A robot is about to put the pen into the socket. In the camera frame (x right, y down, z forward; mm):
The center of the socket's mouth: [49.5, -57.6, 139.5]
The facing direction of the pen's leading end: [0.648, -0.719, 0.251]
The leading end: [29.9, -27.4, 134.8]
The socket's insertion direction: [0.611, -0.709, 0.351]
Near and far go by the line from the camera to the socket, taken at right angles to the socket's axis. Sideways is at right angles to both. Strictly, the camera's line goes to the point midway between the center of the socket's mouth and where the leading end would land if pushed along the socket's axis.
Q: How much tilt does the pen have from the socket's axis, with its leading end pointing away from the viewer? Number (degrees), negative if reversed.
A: -6
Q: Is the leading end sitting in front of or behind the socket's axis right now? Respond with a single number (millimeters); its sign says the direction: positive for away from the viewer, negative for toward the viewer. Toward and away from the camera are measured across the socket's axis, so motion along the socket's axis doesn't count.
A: 8.2
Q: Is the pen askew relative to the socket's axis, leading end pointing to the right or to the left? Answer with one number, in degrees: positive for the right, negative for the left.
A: 1
